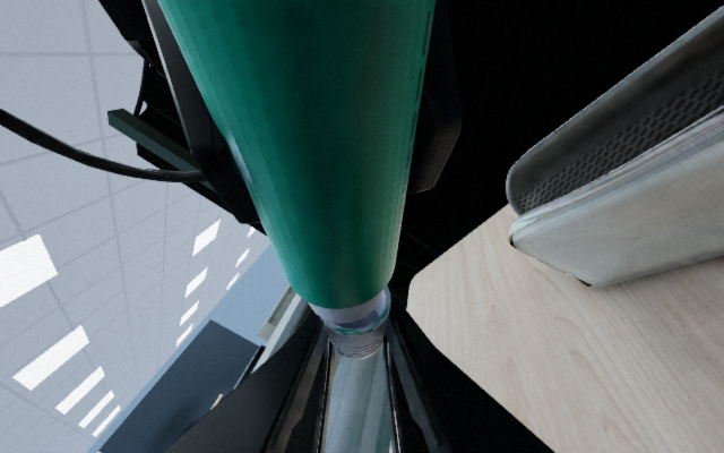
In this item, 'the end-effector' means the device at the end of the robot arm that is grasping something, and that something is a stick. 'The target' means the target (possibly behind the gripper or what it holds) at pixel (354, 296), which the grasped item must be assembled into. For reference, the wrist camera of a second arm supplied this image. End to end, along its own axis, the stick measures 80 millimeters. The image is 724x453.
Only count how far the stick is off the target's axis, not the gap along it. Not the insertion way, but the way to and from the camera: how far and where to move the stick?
6.2 mm farther from the camera
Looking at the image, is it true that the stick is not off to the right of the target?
Yes
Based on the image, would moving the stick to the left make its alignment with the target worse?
Yes
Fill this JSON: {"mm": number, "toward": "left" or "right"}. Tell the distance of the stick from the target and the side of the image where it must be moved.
{"mm": 2.4, "toward": "right"}
